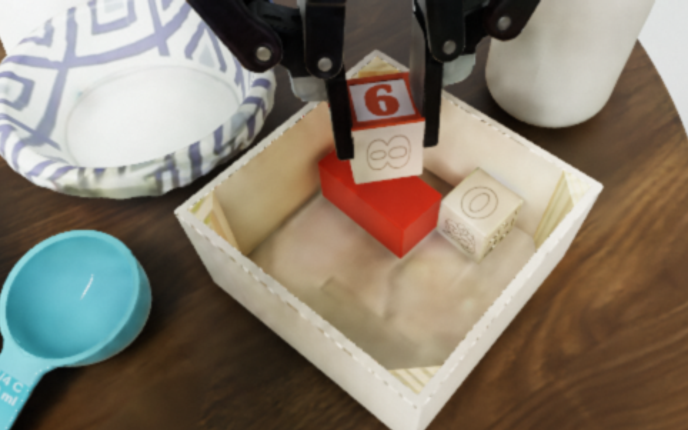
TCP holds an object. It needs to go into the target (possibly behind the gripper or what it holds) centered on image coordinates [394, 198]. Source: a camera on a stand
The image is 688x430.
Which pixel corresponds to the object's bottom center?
(382, 156)
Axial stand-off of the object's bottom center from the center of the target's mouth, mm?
9.2 mm
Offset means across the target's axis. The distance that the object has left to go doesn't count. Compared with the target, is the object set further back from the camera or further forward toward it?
Further back
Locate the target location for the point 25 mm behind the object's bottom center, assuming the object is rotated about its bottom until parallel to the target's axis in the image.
(382, 113)
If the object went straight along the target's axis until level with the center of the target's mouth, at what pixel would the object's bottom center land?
(382, 170)
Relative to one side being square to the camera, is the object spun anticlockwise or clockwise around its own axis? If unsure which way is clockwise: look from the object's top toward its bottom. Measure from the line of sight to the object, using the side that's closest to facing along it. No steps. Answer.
Anticlockwise
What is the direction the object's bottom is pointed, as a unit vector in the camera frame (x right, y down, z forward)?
[0.00, 0.55, 0.83]
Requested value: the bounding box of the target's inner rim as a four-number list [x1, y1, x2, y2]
[188, 56, 590, 395]
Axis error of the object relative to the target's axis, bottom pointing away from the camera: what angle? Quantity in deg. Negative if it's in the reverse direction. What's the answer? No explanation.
-6.5
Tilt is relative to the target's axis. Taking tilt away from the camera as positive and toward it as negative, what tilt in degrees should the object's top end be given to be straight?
-6.5°
